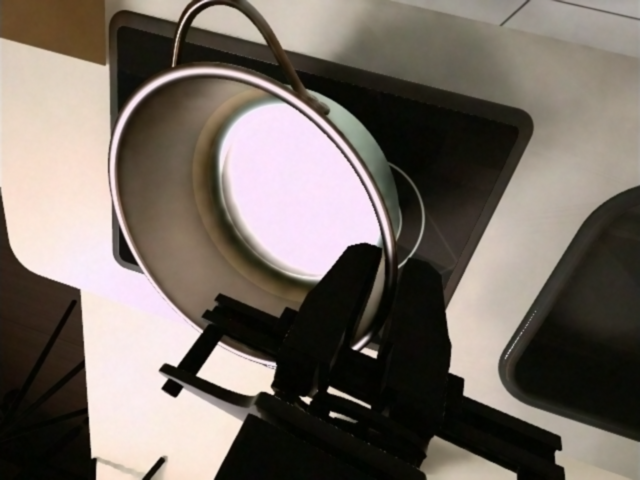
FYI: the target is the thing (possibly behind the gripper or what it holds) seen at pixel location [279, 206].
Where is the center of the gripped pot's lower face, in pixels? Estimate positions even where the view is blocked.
[293, 204]
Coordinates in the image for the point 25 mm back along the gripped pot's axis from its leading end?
[269, 222]
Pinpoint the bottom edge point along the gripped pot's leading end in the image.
[301, 280]
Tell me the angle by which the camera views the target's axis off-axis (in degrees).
22°
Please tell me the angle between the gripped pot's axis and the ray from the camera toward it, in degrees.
34°
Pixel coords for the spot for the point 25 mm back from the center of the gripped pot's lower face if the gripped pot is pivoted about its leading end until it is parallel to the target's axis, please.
[279, 215]
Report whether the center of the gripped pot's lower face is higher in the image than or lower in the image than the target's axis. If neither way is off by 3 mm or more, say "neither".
higher
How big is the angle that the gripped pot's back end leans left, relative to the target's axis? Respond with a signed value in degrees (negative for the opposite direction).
12
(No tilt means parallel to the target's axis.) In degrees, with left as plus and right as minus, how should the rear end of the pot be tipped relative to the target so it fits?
-12°
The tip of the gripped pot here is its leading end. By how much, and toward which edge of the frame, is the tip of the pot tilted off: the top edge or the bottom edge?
8° toward the top edge
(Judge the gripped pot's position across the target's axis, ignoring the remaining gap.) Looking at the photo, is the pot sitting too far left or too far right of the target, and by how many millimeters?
Too far right, 26 mm
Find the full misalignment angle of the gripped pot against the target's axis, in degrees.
14°
